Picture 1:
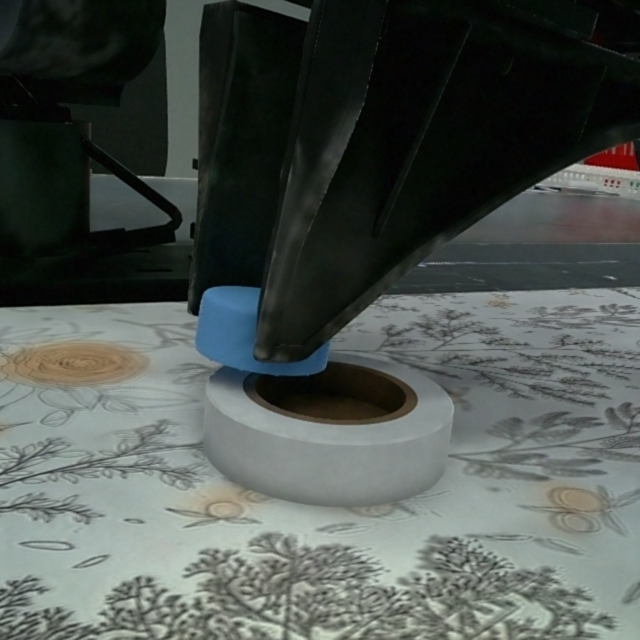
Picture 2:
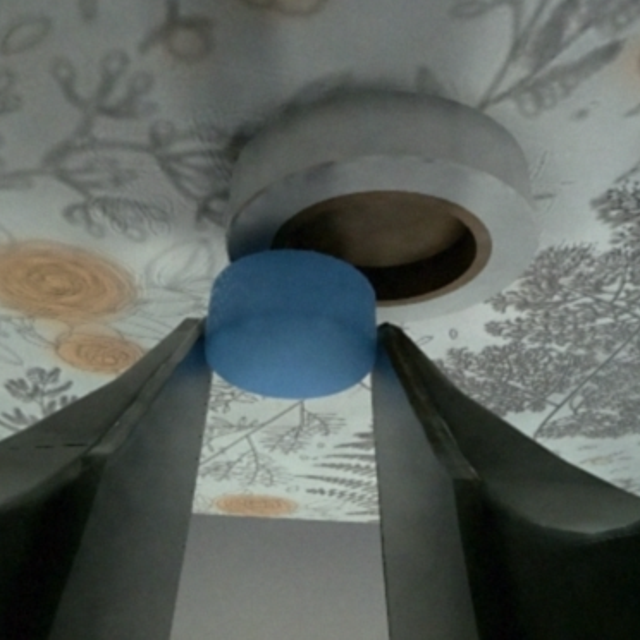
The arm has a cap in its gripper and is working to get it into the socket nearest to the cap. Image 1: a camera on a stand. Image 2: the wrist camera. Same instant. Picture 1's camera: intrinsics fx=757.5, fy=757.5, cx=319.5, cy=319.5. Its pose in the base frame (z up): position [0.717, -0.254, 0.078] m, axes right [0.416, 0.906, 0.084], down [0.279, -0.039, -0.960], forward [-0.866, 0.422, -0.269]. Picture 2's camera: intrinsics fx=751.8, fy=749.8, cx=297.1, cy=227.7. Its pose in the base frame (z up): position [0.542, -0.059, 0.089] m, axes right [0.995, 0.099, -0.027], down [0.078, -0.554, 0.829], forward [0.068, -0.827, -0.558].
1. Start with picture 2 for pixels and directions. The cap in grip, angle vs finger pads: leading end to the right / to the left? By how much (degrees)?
Right, 1°

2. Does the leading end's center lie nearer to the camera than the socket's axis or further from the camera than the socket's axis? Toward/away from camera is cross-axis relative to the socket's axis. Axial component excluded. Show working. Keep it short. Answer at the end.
Picture 2: leading end at x=292, y=299, socket at x=379, y=255
Picture 1: leading end at x=260, y=355, socket at x=330, y=389
Let g be the gap along the axis, d the offset away from picture 2's camera, and s the offset to the right in picture 2
s ≈ -16.8 mm
In picture 2 it looks 8.0 mm out along the axis: 0.85 g + 0.53 d + 0.04 s = 8.0
In picture 1 it looks -17.8 mm across the axis (right is positive): -0.81 d + 0.58 s = -17.8
Solving: g = 4.0 mm, d = 9.9 mm
=> Further

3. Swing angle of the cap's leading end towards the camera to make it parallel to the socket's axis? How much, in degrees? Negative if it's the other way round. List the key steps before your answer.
Leading end at x=292, y=299
10 mm back along its center line: x=290, y=343
If it were straight, that would be at x=291, y=346
The difference has a component of 2.6 px nearer to the camera
At about 2.28 px/mm, that's 2.6 / 2.28 = 1.1 mm
Its back end leans asin(1.1 / 10) = 6° that way, so its leading end points further from the camera
=> +6

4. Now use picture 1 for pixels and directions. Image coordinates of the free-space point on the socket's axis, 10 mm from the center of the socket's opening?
x=334, y=349

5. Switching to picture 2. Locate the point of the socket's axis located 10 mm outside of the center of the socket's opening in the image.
x=381, y=302

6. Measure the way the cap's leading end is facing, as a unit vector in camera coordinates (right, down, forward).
[0.04, -0.76, 0.65]

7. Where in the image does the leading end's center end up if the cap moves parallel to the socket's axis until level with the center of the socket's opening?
x=293, y=281

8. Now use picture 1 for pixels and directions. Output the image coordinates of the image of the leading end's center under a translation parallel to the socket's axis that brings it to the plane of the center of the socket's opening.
x=259, y=371

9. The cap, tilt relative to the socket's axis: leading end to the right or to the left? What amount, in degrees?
Left, 5°

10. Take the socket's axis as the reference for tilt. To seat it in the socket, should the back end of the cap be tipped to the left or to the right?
left
